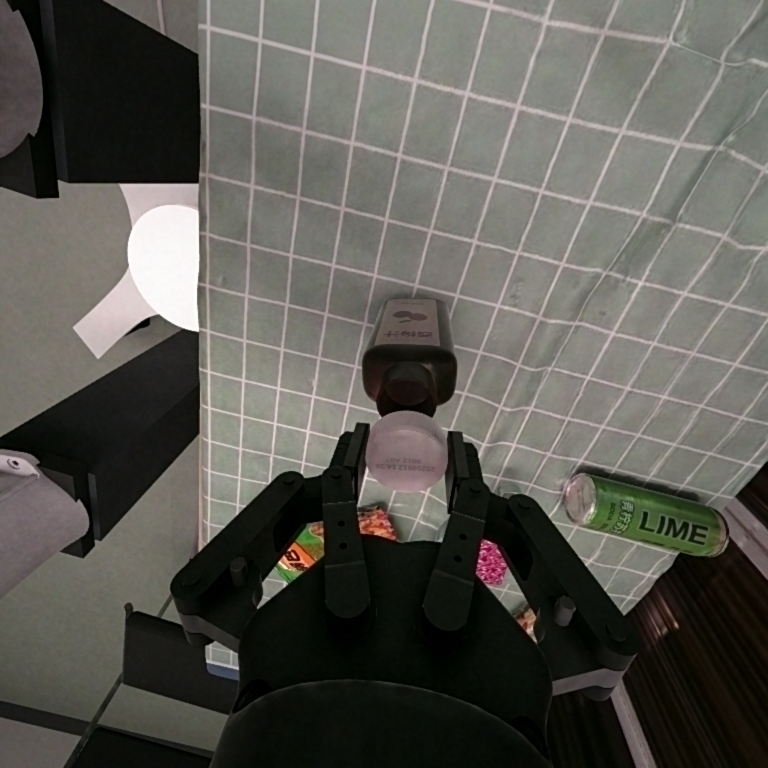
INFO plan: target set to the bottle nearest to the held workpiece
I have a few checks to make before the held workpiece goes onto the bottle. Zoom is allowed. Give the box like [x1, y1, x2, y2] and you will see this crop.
[300, 350, 480, 530]
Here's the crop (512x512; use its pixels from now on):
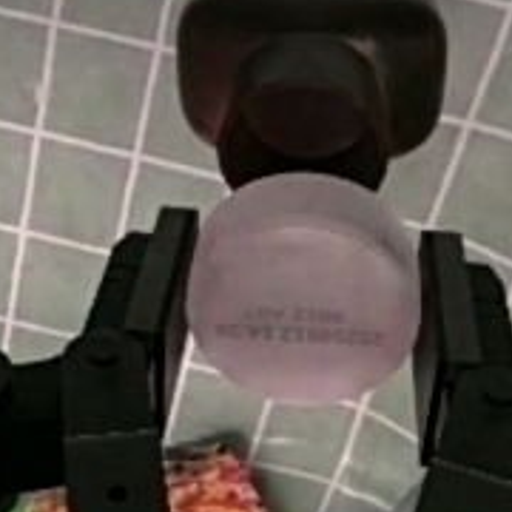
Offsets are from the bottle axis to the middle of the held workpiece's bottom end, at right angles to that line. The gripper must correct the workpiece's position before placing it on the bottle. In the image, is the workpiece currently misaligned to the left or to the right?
To the right
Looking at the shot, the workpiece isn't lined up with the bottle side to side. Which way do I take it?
Left
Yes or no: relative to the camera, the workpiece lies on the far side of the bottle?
Yes
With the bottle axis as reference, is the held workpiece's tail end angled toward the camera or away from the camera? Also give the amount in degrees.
0 degrees
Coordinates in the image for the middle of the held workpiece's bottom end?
(305, 266)
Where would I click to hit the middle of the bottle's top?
(302, 154)
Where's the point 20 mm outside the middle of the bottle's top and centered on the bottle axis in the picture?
(297, 210)
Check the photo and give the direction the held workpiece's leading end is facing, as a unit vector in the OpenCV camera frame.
[0.10, -0.46, 0.88]
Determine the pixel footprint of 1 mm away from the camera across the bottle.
4.3
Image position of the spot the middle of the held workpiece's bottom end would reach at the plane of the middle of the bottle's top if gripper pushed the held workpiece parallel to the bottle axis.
(310, 197)
